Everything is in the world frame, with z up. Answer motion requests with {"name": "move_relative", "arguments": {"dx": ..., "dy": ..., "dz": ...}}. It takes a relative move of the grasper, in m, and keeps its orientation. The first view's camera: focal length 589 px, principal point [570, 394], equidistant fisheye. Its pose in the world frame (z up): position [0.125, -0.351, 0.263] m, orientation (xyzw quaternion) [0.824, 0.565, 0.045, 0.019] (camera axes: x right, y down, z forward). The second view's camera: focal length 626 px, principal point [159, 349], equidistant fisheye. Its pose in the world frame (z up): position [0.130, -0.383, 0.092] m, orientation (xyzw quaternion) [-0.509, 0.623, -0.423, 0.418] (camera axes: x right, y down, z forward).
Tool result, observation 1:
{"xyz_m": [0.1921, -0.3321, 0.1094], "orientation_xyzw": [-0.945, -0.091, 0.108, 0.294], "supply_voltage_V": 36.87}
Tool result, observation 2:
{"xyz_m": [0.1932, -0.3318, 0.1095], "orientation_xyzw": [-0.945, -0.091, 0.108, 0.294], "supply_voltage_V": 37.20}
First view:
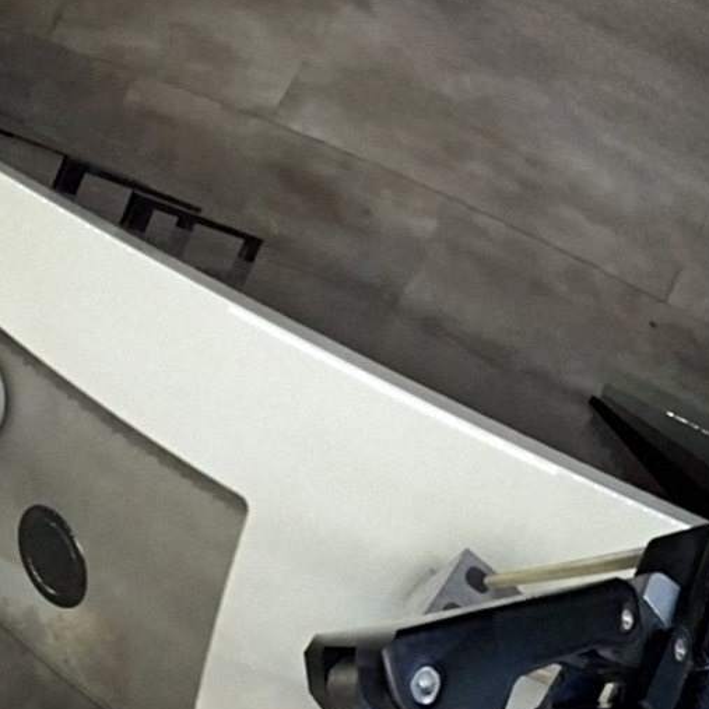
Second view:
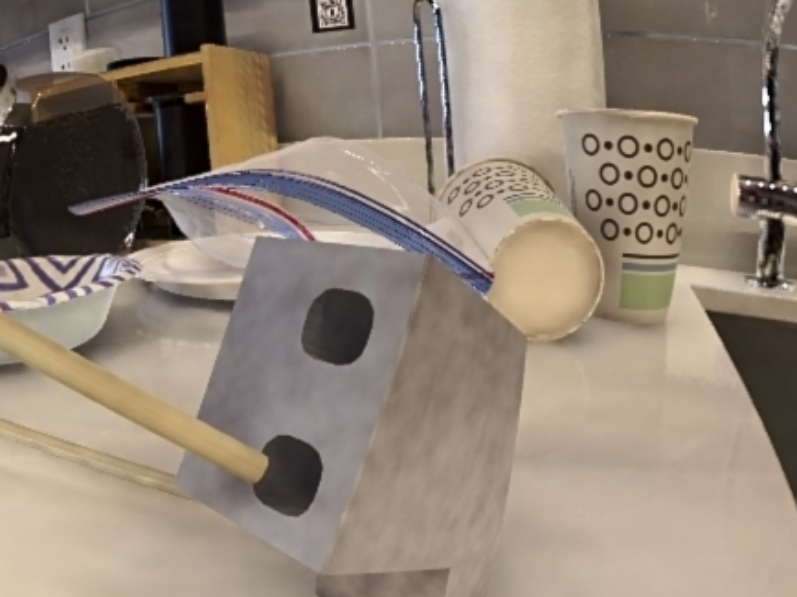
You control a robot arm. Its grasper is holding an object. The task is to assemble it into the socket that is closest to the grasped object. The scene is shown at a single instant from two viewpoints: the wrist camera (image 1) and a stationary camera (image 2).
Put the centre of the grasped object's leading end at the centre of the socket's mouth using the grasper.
{"name": "move_relative", "arguments": {"dx": -0.0021, "dy": -0.0036, "dz": -0.0008}}
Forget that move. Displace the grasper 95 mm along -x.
{"name": "move_relative", "arguments": {"dx": -0.0950, "dy": 0.0000, "dz": 0.0000}}
